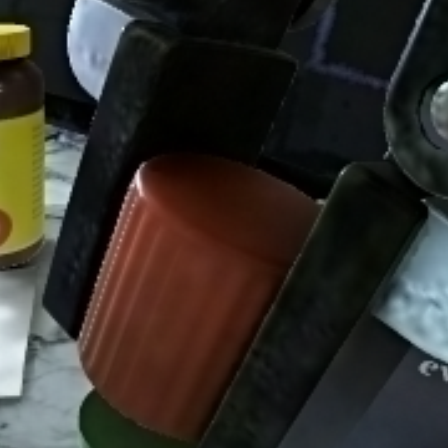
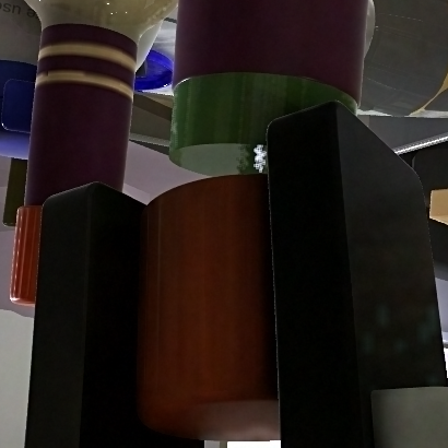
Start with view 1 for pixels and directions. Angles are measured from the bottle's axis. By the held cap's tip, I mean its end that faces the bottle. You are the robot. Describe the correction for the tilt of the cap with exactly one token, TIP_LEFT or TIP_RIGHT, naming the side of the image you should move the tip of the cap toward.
TIP_RIGHT

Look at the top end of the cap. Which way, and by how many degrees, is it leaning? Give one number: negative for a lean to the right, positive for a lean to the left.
-16.1°

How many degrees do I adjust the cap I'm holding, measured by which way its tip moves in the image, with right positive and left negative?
16.1°

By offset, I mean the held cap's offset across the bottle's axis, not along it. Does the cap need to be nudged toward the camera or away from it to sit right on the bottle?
Toward it

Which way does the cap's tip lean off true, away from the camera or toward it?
Away

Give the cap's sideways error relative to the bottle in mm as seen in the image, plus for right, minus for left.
+1.3 mm

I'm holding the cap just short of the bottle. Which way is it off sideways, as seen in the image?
Right.

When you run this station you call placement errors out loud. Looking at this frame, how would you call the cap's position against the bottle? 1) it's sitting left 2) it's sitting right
2
